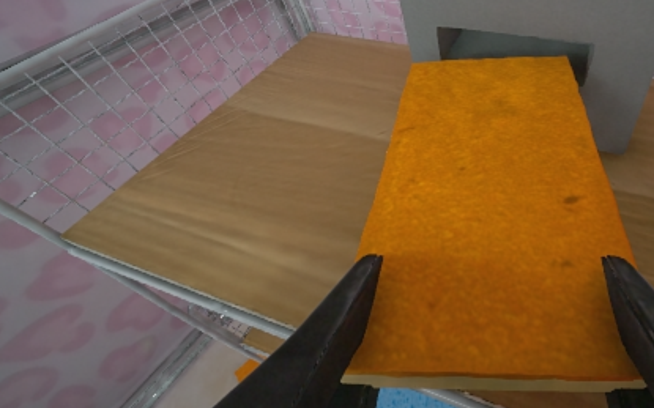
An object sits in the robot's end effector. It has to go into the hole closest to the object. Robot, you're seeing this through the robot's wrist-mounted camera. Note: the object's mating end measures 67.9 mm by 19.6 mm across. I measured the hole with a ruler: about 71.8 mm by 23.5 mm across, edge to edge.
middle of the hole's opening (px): (510, 56)
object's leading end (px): (488, 73)
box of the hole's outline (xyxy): [435, 24, 595, 87]
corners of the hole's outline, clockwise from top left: (435, 24), (595, 43), (586, 87), (441, 65)
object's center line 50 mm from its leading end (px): (489, 157)
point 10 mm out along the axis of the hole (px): (505, 68)
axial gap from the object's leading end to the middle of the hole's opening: 11.9 mm
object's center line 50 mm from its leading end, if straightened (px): (448, 157)
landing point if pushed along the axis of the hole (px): (495, 58)
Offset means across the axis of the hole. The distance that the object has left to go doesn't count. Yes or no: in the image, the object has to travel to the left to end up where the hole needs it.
No
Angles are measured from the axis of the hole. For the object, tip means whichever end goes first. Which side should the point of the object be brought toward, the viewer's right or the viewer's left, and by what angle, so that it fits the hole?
The viewer's right, 15°
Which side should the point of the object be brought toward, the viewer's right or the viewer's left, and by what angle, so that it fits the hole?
The viewer's right, 15°
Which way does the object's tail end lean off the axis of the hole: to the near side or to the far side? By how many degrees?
near side, 9 degrees
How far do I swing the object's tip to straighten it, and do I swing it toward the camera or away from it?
9°, toward the camera
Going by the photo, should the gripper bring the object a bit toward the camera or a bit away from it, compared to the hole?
A bit toward the camera, 4.9 mm.
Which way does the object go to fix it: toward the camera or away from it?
Toward the camera, 4.9 mm.
